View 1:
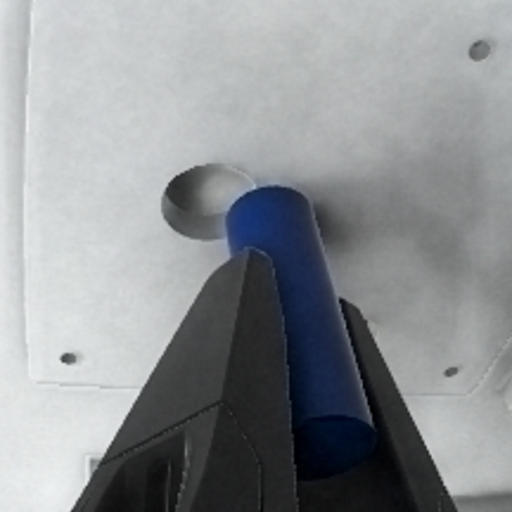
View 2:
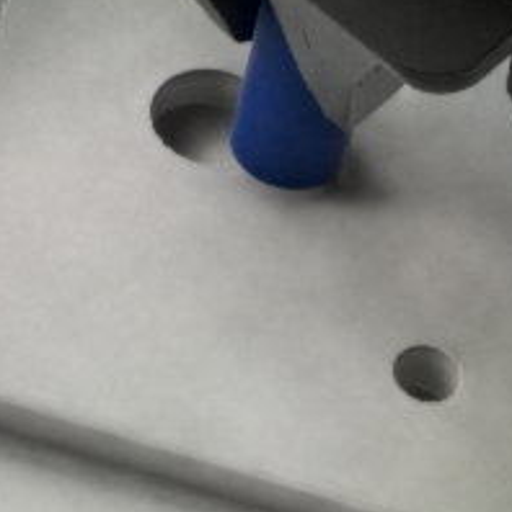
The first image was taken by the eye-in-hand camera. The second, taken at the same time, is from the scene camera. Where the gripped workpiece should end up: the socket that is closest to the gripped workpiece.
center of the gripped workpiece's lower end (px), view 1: (269, 219)
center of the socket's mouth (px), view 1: (211, 204)
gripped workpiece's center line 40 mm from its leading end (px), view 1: (307, 399)
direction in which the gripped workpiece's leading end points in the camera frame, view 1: [-0.17, -0.66, 0.73]
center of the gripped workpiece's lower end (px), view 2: (287, 147)
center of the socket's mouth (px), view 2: (213, 116)
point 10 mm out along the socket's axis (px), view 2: (224, 69)
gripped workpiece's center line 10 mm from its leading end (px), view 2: (300, 99)
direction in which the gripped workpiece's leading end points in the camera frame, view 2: [-0.19, 0.62, 0.76]
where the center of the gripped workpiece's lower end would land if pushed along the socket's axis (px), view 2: (287, 149)
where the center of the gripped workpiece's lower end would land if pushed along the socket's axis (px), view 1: (269, 218)
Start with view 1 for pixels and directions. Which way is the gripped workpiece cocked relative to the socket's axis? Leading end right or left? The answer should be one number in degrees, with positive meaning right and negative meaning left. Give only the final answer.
-1
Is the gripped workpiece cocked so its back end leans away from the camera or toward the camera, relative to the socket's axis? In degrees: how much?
toward, 1°
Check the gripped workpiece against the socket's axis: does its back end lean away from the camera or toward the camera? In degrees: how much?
toward, 1°
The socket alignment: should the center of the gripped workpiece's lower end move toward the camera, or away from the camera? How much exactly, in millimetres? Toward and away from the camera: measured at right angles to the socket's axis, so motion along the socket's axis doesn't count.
toward, 5.1 mm
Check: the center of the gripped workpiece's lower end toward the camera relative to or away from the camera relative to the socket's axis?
away
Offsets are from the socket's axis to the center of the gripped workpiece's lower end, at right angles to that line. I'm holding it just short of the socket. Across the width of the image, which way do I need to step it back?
To the left.
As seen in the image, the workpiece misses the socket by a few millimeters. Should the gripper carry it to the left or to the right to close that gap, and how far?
To the left, 9.9 mm
